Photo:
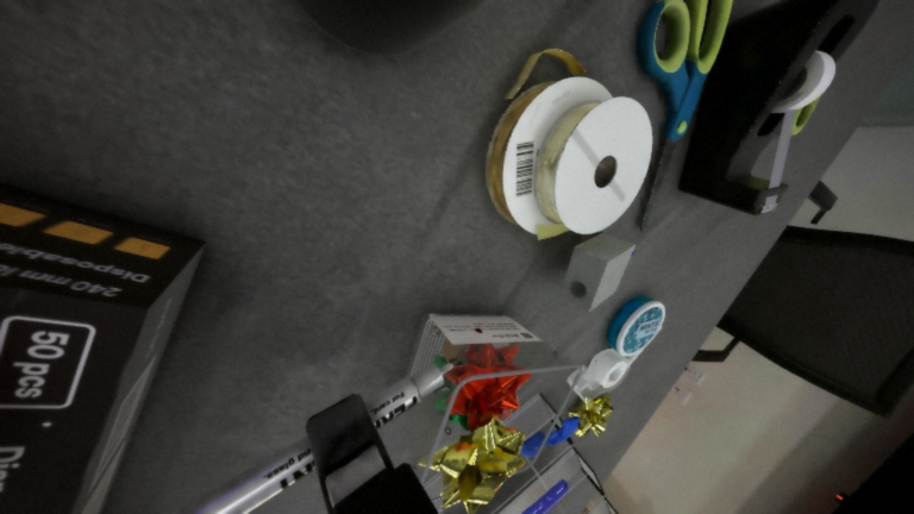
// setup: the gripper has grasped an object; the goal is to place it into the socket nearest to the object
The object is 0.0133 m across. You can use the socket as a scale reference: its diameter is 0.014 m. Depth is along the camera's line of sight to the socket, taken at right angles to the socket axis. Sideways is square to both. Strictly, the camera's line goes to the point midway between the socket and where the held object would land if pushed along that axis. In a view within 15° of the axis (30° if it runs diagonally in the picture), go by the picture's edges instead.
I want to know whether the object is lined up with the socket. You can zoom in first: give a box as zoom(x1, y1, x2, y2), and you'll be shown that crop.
zoom(310, 204, 620, 514)
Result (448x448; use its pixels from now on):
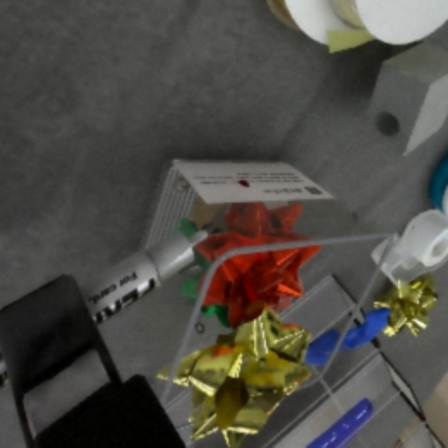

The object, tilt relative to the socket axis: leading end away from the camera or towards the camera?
towards

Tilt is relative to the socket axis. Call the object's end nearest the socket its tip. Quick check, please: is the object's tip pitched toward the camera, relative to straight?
Yes

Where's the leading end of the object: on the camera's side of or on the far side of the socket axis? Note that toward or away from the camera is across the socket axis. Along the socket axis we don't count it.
camera's side

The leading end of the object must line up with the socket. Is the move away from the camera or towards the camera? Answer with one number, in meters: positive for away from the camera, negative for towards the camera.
+0.0047

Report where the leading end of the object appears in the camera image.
(206, 232)

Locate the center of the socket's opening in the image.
(386, 124)

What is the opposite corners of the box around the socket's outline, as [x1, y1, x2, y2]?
[374, 111, 399, 136]

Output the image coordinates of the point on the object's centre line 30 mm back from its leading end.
(128, 280)

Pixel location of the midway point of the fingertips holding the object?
(44, 316)

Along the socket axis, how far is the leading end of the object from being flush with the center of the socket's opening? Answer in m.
0.1226 m

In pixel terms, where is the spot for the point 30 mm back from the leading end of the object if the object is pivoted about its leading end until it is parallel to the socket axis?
(131, 280)
